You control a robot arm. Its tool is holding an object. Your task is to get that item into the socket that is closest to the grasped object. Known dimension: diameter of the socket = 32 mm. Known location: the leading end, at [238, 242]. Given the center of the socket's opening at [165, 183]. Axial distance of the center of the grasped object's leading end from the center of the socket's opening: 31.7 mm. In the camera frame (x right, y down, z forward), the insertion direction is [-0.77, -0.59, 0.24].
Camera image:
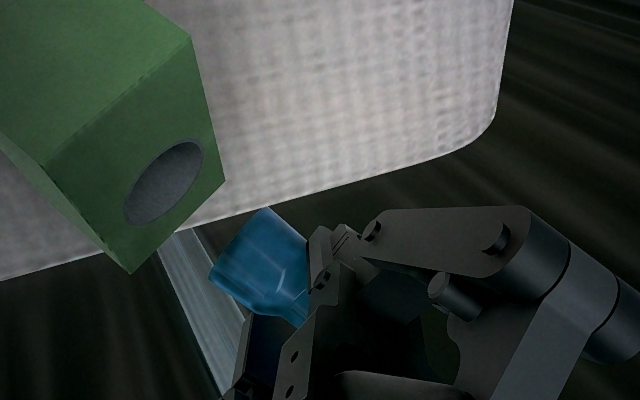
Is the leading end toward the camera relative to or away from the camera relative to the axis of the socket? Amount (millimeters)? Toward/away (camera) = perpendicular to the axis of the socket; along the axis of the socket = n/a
Away, 0.1 mm

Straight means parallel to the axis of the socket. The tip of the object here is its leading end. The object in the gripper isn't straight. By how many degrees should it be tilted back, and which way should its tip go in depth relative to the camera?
10.2°, tip away from the camera

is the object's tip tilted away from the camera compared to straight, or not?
no

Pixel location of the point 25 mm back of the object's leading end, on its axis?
[301, 292]

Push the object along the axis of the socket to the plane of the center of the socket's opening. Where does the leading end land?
[165, 183]
